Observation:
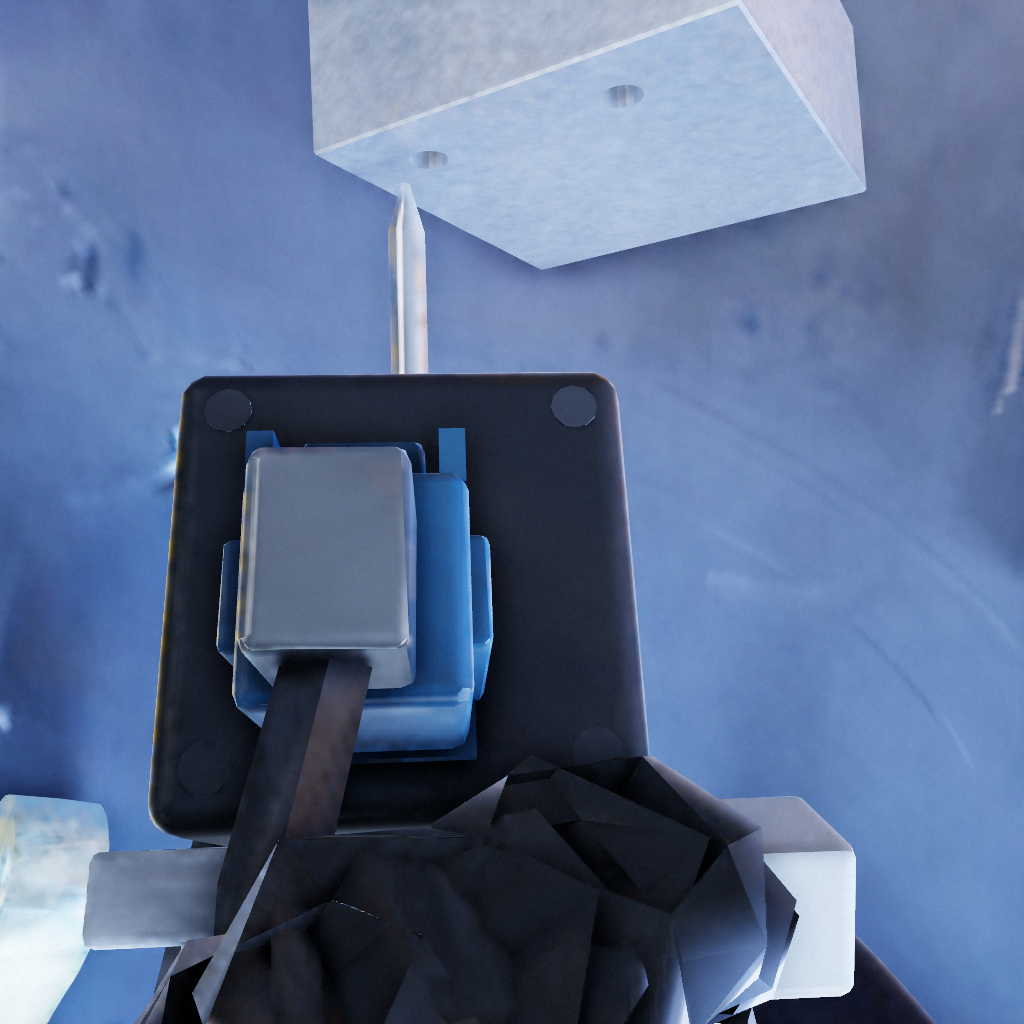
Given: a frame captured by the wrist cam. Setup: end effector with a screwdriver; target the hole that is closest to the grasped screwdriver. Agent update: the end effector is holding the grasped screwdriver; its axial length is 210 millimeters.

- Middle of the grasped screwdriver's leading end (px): (405, 184)
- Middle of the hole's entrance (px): (428, 160)
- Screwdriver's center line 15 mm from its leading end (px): (407, 275)
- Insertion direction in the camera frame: [-0.05, -1.00, 0.08]
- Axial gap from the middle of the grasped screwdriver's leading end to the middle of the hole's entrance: 5.5 mm
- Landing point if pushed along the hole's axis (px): (403, 151)
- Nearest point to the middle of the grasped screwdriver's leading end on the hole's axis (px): (430, 192)

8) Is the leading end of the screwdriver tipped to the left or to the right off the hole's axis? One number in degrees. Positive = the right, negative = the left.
1

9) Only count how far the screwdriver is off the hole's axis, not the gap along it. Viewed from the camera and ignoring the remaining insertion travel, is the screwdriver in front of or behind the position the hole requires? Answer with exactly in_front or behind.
in_front

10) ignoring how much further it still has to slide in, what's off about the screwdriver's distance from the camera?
it's too close
